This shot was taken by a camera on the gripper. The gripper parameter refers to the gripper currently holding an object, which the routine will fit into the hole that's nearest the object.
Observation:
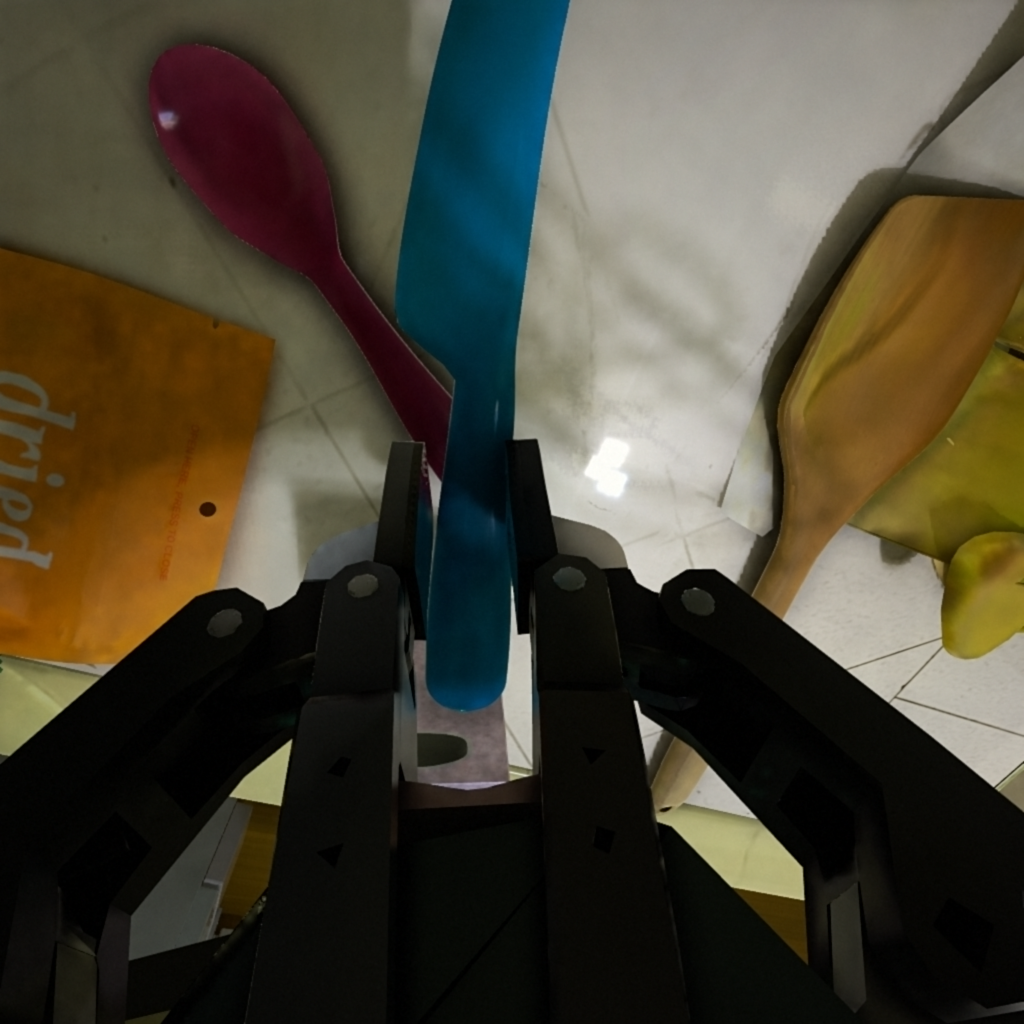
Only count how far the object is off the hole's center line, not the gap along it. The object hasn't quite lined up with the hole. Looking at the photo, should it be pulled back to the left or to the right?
It should be pulled back to the left.
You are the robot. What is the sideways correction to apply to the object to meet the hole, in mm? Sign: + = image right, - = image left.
-12.6 mm
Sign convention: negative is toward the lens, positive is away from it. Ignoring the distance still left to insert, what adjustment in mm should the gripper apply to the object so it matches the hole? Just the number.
-4.1
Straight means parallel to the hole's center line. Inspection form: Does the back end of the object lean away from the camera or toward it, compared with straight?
The back end leans 3° toward the camera.
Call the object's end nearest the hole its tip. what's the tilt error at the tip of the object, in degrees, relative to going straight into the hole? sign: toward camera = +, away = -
-3°
